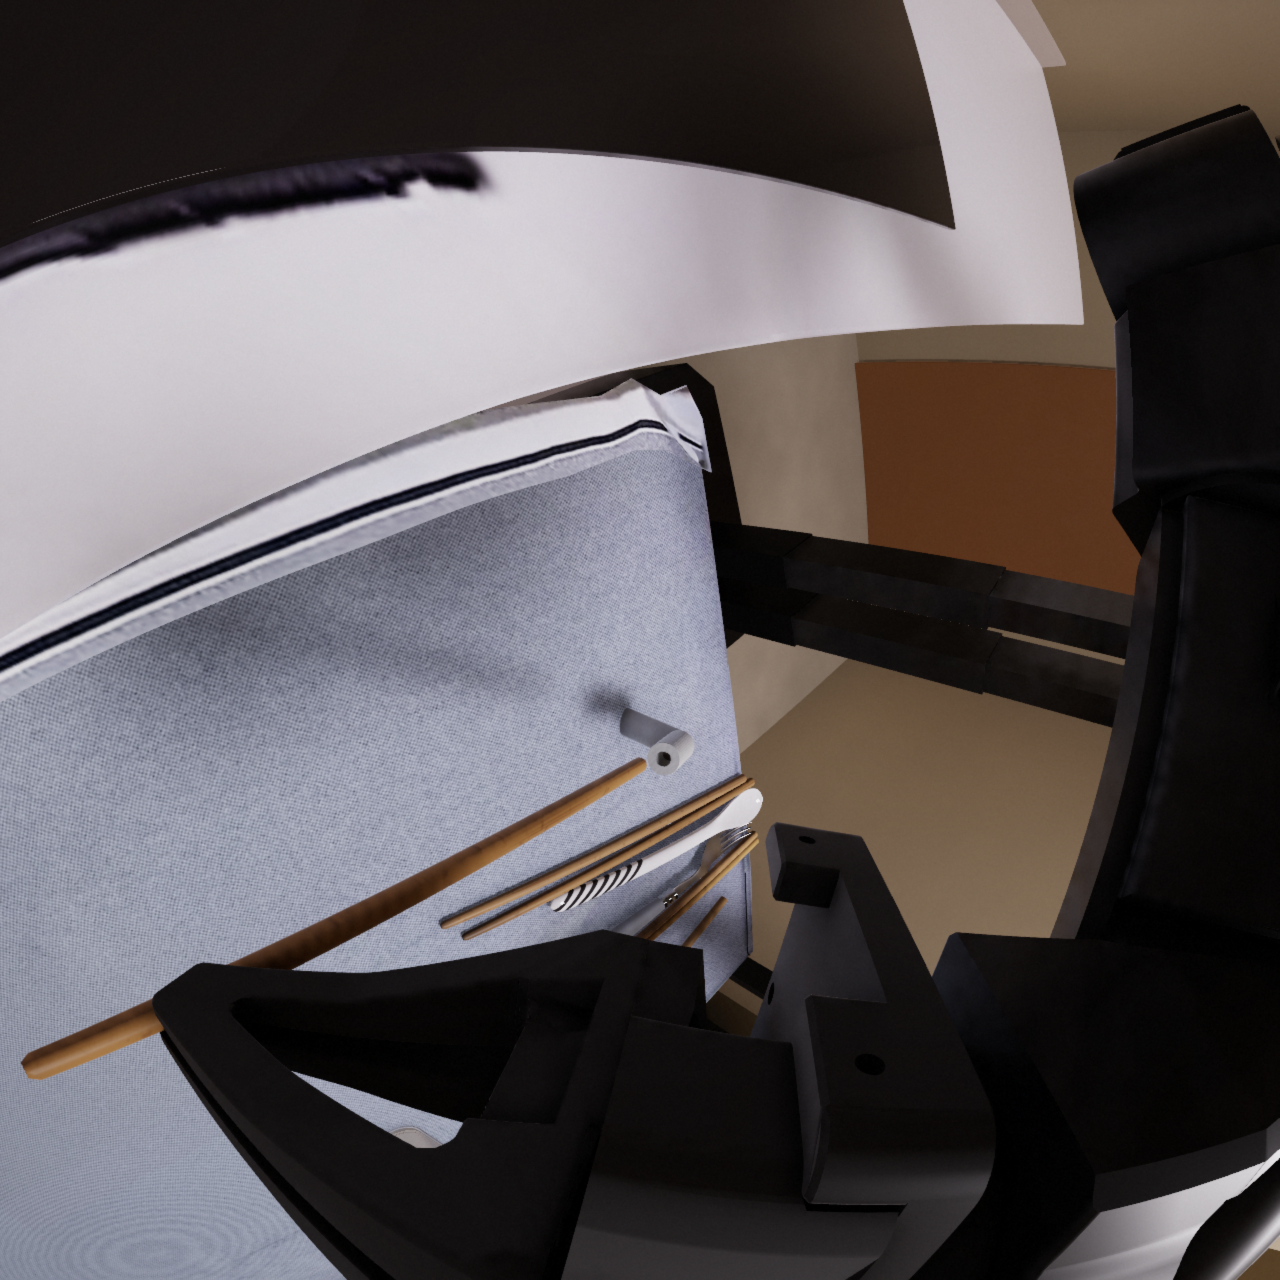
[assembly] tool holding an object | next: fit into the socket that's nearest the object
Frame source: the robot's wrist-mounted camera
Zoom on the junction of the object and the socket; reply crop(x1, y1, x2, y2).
crop(590, 710, 690, 810)
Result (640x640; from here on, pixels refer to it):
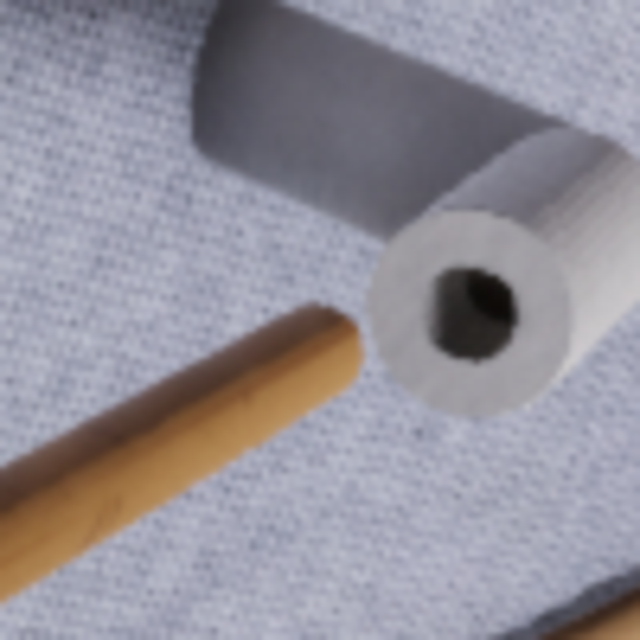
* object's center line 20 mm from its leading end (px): [201, 418]
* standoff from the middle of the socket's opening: 28.6 mm
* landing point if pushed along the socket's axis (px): [441, 254]
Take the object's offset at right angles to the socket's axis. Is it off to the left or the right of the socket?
left
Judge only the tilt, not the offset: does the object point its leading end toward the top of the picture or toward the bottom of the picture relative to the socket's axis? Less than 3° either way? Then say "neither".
neither
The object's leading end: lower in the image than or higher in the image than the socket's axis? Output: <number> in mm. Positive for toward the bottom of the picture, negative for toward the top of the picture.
-4.4
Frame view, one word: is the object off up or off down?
up
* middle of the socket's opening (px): [469, 314]
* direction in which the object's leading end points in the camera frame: [0.38, -0.04, 0.92]
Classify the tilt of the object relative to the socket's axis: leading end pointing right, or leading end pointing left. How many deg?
4.5° right
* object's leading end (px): [323, 347]
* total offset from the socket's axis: 4.9 mm
